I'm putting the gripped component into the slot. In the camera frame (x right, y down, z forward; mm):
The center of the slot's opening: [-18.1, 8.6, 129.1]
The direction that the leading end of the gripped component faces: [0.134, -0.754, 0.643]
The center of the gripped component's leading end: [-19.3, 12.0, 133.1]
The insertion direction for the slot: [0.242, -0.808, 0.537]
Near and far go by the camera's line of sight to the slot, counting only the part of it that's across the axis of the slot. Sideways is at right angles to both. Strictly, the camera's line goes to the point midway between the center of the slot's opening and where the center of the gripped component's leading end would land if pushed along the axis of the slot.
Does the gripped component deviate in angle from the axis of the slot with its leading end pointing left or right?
Left
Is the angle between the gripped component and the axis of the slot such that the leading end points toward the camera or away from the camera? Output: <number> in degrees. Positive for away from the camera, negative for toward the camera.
8
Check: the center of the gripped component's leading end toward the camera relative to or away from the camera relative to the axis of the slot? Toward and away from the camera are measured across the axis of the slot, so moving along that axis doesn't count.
Away
